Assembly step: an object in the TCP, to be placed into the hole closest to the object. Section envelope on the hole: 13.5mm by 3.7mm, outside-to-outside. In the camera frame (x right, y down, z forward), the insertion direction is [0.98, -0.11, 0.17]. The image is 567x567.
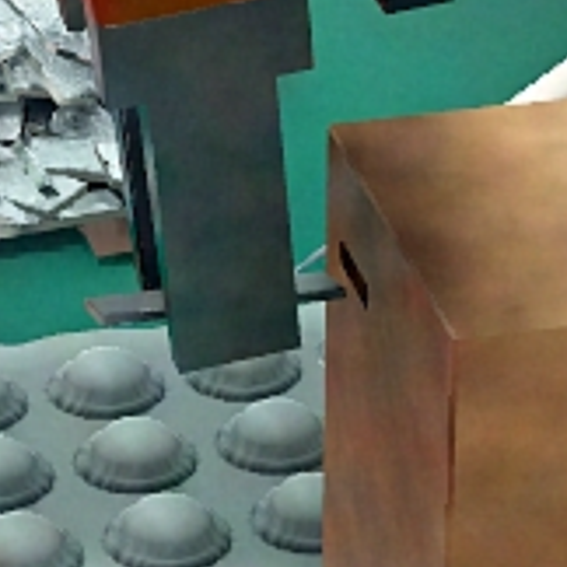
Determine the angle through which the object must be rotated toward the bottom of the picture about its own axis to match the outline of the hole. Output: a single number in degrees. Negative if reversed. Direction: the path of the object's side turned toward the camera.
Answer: +17

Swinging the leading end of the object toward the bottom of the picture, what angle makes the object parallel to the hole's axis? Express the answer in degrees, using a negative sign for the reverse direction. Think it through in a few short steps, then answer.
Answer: Leading end at [334, 284]
30 mm back along its center line: [107, 310]
If it were straight, that would be at [107, 311]
The difference has a component of 0.6 px toward the top of the picture
At about 7.83 px/mm, that's 0.6 / 7.83 = 0.1 mm
Its rear end leans asin(0.1 / 30) = 0° that way
Final answer: 0

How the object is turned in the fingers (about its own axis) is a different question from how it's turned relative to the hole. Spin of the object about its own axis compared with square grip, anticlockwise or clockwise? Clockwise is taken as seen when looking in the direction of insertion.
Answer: Anticlockwise

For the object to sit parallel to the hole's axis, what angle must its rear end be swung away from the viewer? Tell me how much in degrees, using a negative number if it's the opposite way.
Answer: +1
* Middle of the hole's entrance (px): [354, 274]
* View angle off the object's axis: 76°
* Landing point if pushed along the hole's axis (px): [354, 282]
